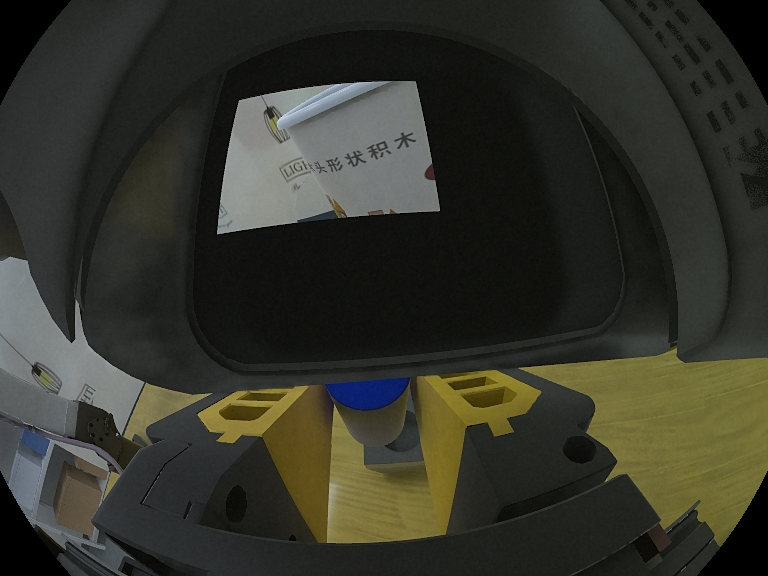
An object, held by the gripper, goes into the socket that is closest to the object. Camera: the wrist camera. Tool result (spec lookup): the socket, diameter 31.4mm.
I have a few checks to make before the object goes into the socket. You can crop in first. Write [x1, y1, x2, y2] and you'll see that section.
[280, 370, 460, 550]
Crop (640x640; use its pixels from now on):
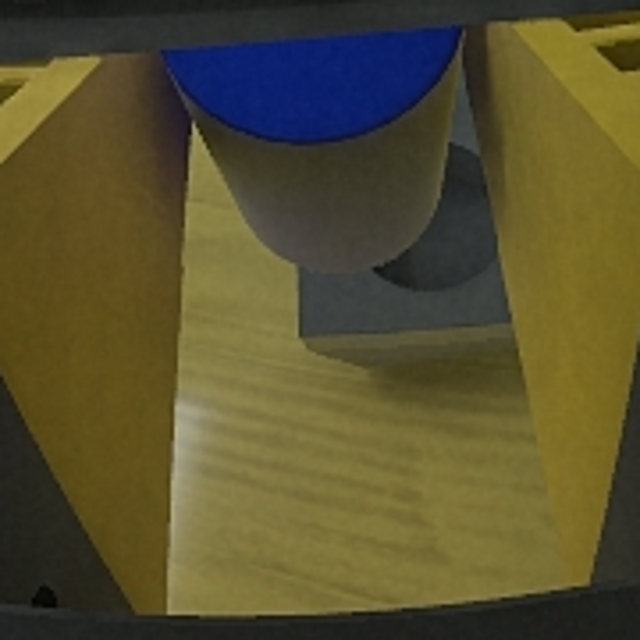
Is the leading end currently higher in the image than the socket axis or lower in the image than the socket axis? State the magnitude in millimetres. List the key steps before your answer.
Leading end at (338, 176), socket at (428, 214)
Gap along the axis ≈ 61.8 mm
Pushed straight in, it lands at (354, 262)
Its miss has a component of 47.7 px toward the bottom of the picture
Scale that way ≈ 4.88 px/mm
Offset = 47.7 / 4.88 = 9.8 mm
Final answer: 9.8 mm lower
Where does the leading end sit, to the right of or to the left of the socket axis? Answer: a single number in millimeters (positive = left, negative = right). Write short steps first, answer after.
Leading end at (338, 176), socket at (428, 214)
Gap along the axis ≈ 61.8 mm
Pushed straight in, it lands at (354, 262)
Its miss has a component of 74.0 px left
Scale that way ≈ 5.23 px/mm
Offset = 74.0 / 5.23 = 14.1 mm
Final answer: 14.1
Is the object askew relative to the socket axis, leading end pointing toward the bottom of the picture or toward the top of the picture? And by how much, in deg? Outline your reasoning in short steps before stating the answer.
Leading end at (338, 176)
30 mm back along its center line: (325, 101)
If it were straight, that would be at (324, 103)
The difference has a component of 1.7 px toward the top of the picture
At about 8.24 px/mm, that's 1.7 / 8.24 = 0.2 mm
Its back end leans asin(0.2 / 30) = 0° that way
Final answer: 0°
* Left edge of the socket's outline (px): (346, 215)
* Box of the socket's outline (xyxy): [347, 140, 509, 290]
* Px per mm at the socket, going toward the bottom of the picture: 4.8
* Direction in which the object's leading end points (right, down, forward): [0.02, 0.67, 0.74]
